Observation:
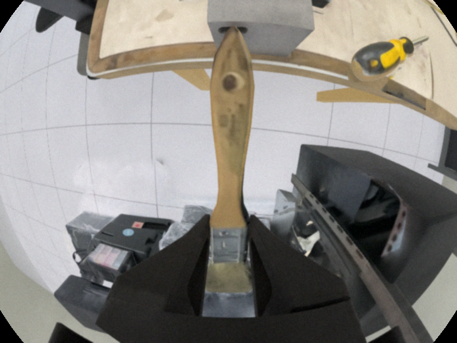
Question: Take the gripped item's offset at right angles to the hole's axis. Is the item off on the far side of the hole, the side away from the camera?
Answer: No

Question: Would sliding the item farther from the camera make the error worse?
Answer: No

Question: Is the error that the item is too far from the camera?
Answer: No
